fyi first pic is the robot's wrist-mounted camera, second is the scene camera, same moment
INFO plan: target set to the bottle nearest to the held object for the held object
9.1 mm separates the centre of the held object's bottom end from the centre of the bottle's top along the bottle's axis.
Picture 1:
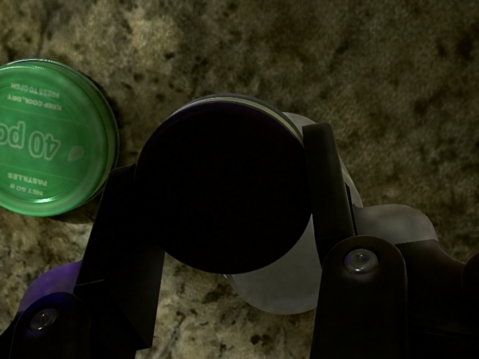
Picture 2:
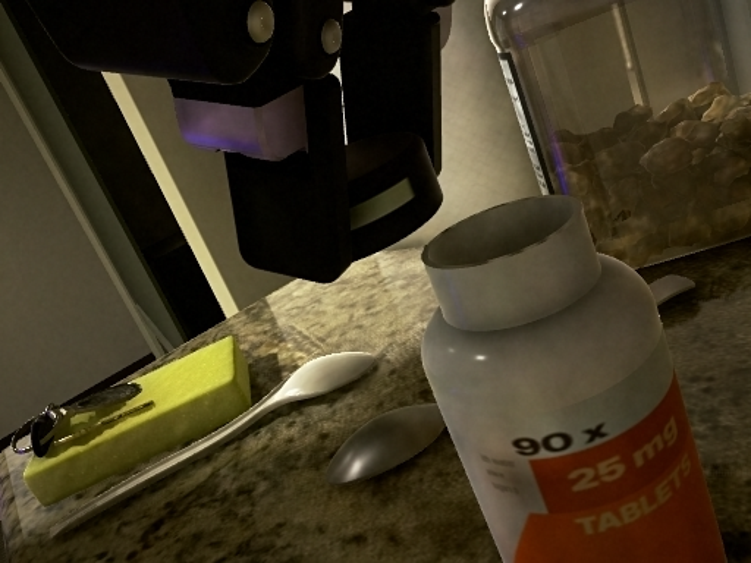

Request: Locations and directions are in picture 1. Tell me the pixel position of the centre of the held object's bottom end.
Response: [229, 175]
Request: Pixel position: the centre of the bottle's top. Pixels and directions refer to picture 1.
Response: [284, 258]
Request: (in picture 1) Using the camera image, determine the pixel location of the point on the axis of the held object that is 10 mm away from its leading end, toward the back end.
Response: [224, 189]
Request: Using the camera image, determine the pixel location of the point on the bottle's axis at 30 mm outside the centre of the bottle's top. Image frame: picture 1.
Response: [286, 317]
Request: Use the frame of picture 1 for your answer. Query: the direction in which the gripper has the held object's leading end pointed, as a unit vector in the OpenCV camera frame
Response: [0.10, -0.31, 0.94]
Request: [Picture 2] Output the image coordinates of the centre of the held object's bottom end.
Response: [356, 228]
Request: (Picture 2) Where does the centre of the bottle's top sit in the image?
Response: [498, 229]
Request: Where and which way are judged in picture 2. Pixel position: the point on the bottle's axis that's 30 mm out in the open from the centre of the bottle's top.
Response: [450, 89]
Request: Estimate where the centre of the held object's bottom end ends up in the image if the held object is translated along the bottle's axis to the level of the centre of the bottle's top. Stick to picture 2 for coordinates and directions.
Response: [371, 265]
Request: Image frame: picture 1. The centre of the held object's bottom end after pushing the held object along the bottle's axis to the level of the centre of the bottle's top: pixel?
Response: [232, 166]
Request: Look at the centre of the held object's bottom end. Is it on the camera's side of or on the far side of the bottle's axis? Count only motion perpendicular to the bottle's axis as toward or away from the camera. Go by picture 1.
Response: camera's side
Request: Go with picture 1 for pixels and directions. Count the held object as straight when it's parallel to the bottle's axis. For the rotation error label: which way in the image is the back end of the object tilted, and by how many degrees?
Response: Left, 2°
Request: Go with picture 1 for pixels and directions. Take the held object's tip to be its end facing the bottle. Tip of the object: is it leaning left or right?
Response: Right.
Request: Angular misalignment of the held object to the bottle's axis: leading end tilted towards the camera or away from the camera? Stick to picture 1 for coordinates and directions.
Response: towards
